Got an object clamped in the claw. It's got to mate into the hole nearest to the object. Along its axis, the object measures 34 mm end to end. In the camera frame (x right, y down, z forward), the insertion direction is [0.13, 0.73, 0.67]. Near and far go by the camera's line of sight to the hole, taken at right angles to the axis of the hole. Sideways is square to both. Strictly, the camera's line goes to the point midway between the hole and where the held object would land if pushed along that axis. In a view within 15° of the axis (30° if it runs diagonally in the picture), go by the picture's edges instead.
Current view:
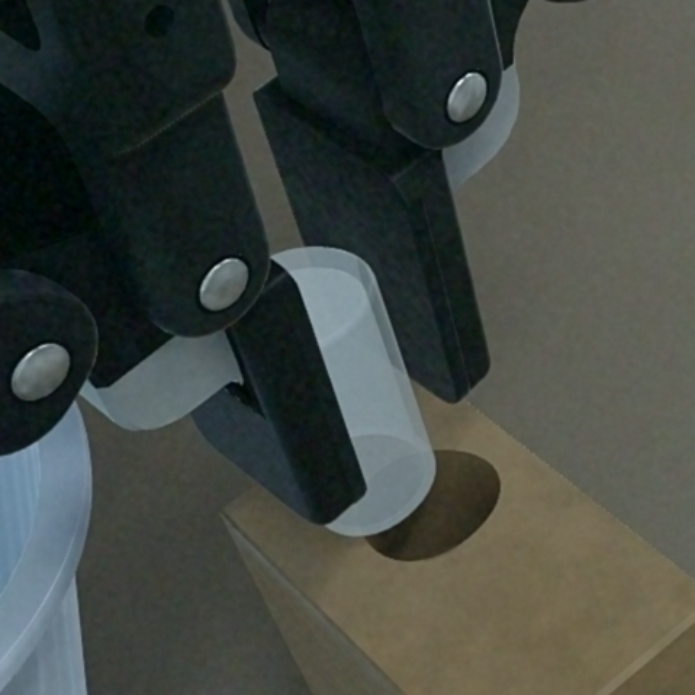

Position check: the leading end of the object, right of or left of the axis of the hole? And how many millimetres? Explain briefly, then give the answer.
Leading end at x=369, y=478, hole at x=427, y=501
Gap along the axis ≈ 3.6 mm
Pushed straight in, it lands at x=377, y=498
Its miss has a component of 45.5 px left
Scale that way ≈ 8.46 px/mm
Offset = 45.5 / 8.46 = 5.4 mm
=> left, 5.4 mm
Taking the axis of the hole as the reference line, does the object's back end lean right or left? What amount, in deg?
right, 2°
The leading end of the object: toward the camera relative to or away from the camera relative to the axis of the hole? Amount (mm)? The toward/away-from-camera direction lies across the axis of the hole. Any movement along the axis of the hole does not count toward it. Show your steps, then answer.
Leading end at x=369, y=478, hole at x=427, y=501
Gap along the axis ≈ 3.6 mm
Pushed straight in, it lands at x=377, y=498
Its miss has a component of 22.3 px away from the camera
Scale that way ≈ 5.86 px/mm
Offset = 22.3 / 5.86 = 3.8 mm
=> away, 3.8 mm
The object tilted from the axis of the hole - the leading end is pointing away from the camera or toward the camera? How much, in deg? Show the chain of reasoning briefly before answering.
If it were straight, the object would be seen about 46° from end-on
It's seen about 36° from end-on
Its back end leans 46 - 36 = 10° toward the camera, so its leading end points away from the camera
=> away, 10°
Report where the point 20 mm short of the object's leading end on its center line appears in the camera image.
x=333, y=378
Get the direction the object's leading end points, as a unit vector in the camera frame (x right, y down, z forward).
[0.03, 0.63, 0.77]
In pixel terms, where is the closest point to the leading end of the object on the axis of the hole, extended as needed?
x=419, y=482
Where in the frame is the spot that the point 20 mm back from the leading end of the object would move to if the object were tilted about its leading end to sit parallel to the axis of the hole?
x=320, y=359
